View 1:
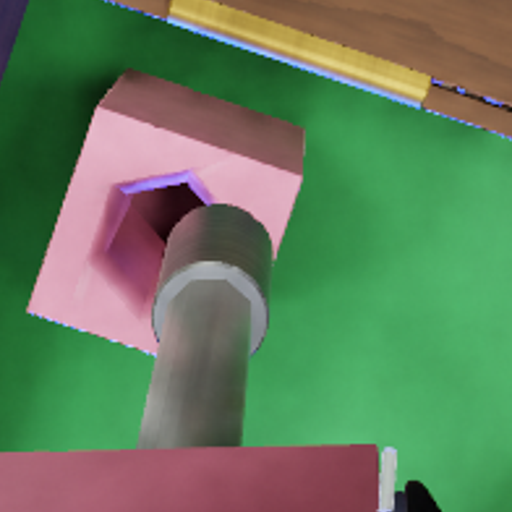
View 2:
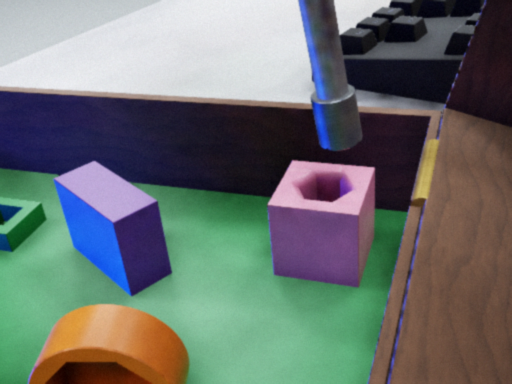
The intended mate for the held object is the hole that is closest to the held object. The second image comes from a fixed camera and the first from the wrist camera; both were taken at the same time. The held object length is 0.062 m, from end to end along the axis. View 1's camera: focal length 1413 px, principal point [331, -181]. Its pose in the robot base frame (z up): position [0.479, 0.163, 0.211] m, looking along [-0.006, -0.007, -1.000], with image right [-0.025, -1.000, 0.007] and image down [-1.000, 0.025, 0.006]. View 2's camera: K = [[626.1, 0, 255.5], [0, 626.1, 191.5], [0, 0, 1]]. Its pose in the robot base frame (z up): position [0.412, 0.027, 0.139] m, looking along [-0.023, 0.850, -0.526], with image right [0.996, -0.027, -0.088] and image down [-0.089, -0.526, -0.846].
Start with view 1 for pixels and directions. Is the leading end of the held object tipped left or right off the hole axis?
Left

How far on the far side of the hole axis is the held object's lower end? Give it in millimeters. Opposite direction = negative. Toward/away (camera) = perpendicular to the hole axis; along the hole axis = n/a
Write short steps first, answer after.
View 1: leading end at [220, 253], hole at [164, 244]
View 2: leading end at [340, 140], hole at [322, 185]
Let g be the gap along the axis, d the offset away from view 1's camera, and s the offset to the right in view 1
s ≈ 6.2 mm
In view 1 it looks -1.1 mm out along the axis: 0.31 g + 0.95 d - 0.05 s = -1.1
In view 2 it looks 11.7 mm out along the axis: 0.85 g + 0.11 d - 0.51 s = 11.7
Solving: g = 18.4 mm, d = -6.8 mm
=> -6.8

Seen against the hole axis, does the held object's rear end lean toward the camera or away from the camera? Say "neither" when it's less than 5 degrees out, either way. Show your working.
Leading end at [220, 253]
30 mm back along its center line: [195, 411]
If it were straight, that would be at [194, 364]
The difference has a component of 46.8 px away from the camera
At about 11.77 px/mm, that's 46.8 / 11.77 = 4.0 mm
Its rear end leans asin(4.0 / 30) = 8° that way, so its leading end points toward the camera
=> Away
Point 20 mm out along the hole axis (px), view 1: [143, 303]
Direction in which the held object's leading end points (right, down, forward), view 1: [-0.01, -0.14, 0.99]
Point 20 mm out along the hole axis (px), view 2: [320, 123]
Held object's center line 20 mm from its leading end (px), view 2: [328, 70]
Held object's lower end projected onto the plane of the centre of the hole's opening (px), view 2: [342, 198]
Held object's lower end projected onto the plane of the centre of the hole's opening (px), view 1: [231, 205]

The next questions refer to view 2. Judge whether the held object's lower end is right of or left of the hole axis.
Right

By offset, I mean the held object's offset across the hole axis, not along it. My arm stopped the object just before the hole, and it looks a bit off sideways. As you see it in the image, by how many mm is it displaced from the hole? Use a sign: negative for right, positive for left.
-5.4 mm
